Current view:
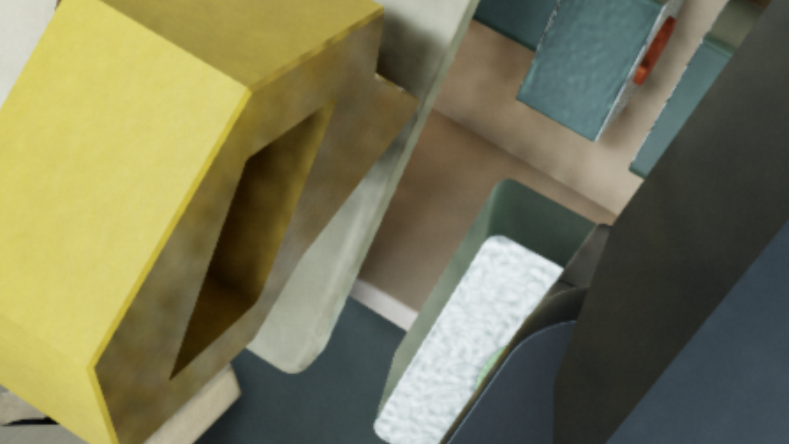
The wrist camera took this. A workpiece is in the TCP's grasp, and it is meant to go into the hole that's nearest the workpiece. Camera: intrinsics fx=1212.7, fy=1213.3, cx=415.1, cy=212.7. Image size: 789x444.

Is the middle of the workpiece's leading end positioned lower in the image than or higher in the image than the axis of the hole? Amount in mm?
Higher, 6.1 mm
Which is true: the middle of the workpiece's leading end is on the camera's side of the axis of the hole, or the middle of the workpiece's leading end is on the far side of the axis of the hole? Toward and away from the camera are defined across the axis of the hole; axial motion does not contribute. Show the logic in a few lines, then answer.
Leading end at (434, 299), hole at (253, 239)
Gap along the axis ≈ 26.3 mm
Pushed straight in, it lands at (283, 207)
Its miss has a component of 9.0 px away from the camera
Scale that way ≈ 1.81 px/mm
Offset = 9.0 / 1.81 = 5.0 mm
Answer: Far side
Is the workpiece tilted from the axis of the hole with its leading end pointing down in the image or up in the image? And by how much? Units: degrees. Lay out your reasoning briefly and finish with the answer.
Leading end at (434, 299)
10 mm back along its center line: (496, 331)
If it were straight, that would be at (494, 335)
The difference has a component of 5.2 px up in the image
At about 6.97 px/mm, that's 5.2 / 6.97 = 0.7 mm
Its back end leans asin(0.7 / 10) = 4° that way, so its leading end points down in the image
Answer: Down, 4 degrees
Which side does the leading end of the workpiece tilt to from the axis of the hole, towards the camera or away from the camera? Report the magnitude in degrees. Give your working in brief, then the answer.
If it were straight, the workpiece would be seen about 83° from end-on
It's seen about 97° from end-on
Its back end leans 97 - 83 = 14° away from the camera, so its leading end points towards the camera
Answer: Towards, 14 degrees
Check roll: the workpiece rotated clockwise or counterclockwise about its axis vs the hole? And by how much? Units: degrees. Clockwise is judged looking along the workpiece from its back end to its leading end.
Clockwise, 9 degrees
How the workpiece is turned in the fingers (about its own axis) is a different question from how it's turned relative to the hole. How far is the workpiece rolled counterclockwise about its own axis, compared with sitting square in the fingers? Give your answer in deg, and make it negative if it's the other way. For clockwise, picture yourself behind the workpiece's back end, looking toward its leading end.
-9
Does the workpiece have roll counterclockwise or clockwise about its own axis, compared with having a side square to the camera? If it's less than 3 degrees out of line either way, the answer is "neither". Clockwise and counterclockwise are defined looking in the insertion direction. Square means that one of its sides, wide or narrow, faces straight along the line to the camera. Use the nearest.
Counterclockwise
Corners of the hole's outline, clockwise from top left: (246, 159), (339, 94), (258, 301), (166, 383)
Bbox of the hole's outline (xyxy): [166, 94, 339, 383]
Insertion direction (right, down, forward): [-0.85, -0.50, 0.16]
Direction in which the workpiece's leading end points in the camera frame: [-0.89, -0.46, -0.07]
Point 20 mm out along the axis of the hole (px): (370, 311)
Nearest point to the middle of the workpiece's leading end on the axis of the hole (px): (409, 334)
